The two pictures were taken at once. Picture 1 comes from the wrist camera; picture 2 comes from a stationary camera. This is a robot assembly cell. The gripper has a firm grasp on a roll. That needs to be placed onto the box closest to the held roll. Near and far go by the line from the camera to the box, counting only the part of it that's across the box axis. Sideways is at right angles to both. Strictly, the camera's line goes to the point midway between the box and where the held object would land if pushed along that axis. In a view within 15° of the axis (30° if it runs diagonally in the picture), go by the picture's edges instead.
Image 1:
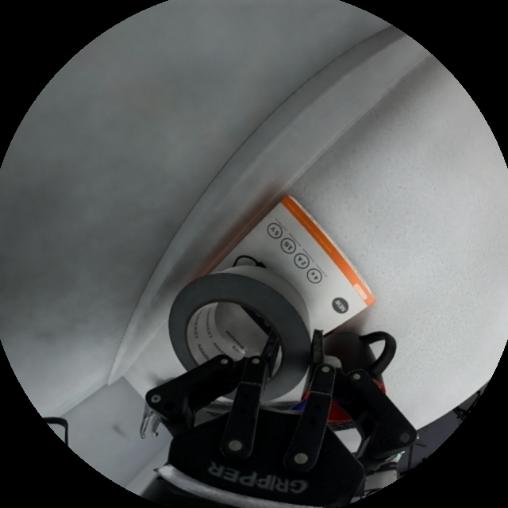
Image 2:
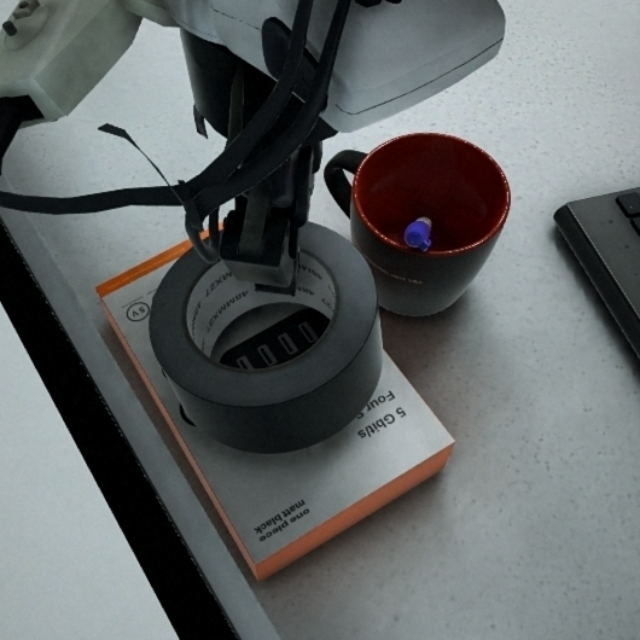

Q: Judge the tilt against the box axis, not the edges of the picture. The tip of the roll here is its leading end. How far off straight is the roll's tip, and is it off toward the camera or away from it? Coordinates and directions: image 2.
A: 7°, toward the camera
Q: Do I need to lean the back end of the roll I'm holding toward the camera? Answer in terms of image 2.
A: Yes.
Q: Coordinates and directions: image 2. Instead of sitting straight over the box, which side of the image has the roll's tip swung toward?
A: Right
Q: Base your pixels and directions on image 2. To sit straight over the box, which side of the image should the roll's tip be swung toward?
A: Left
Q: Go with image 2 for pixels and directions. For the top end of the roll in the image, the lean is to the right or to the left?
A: left
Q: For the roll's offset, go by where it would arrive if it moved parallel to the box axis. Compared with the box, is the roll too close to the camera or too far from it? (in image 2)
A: Too close
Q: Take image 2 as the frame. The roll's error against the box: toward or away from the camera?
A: Toward
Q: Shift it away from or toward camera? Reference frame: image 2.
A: Away
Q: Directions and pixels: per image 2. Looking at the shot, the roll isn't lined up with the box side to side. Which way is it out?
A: Right
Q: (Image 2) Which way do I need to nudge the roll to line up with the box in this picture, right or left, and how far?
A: Left, 8.1 mm
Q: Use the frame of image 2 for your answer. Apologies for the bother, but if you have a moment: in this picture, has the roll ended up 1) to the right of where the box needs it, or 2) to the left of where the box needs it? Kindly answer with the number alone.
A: 1
